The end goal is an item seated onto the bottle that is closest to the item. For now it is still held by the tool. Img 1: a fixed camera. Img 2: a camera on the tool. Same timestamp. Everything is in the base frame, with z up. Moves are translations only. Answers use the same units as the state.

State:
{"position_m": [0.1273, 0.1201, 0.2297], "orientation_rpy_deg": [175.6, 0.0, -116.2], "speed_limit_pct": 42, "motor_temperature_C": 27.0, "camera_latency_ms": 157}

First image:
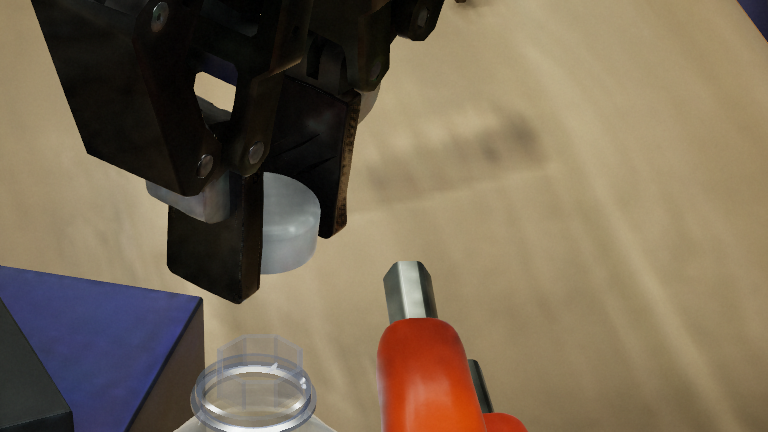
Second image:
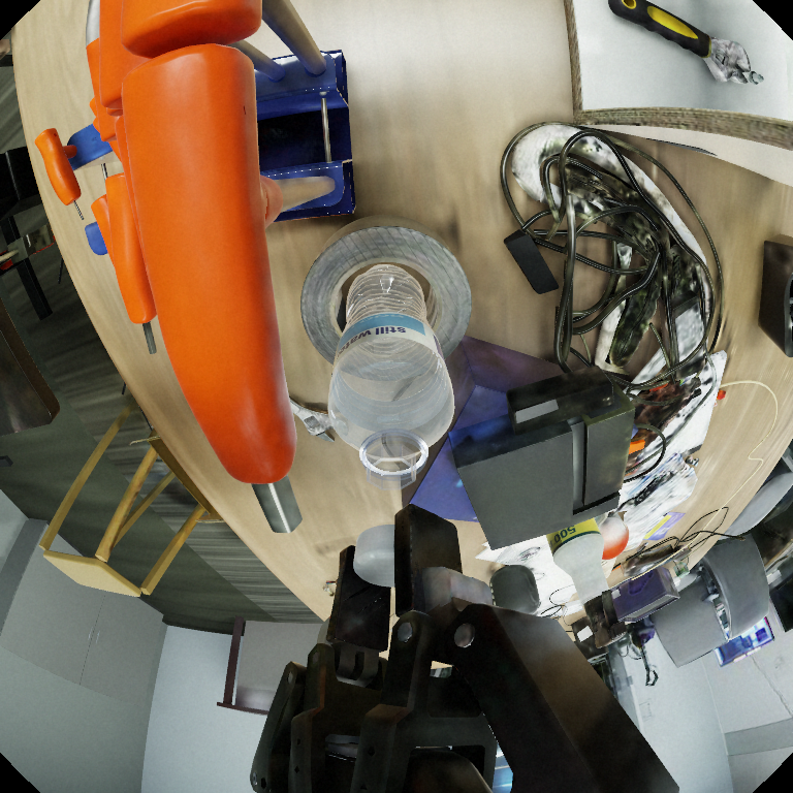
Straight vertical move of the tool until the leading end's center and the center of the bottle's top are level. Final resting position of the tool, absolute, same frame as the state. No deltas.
[0.1273, 0.1201, 0.1970]
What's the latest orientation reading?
[175.6, 0.0, -116.2]
